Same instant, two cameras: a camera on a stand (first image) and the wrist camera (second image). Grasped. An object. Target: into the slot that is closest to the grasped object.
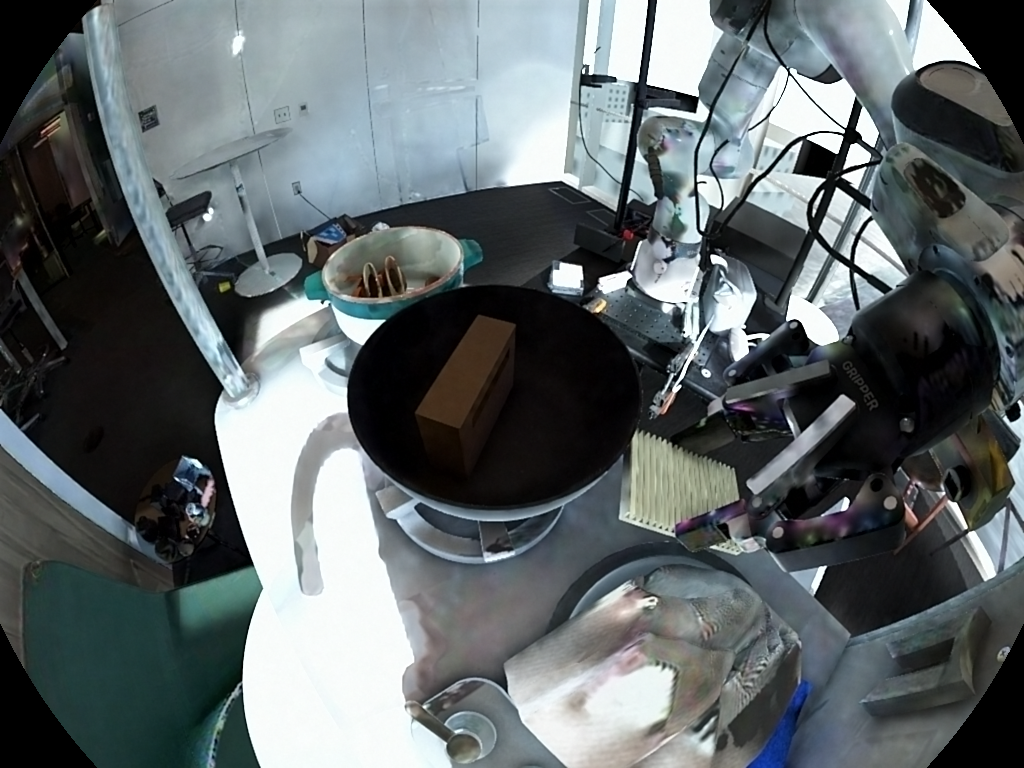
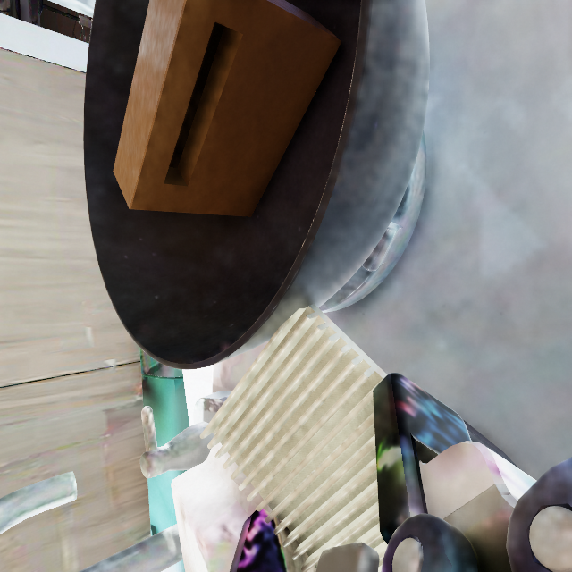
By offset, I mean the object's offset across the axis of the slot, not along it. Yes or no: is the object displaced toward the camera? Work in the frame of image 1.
Yes
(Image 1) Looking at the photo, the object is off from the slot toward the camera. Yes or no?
Yes
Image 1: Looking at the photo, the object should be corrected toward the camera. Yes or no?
No
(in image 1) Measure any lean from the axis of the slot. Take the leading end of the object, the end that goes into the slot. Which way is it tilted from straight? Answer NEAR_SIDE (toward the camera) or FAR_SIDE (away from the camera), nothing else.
NEAR_SIDE
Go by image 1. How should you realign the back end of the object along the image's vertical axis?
Tilt it up
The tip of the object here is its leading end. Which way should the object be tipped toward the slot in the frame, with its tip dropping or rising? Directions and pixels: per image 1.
dropping
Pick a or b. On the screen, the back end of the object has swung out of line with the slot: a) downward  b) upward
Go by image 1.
a
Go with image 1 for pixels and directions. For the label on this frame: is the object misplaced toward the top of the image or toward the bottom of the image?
Bottom
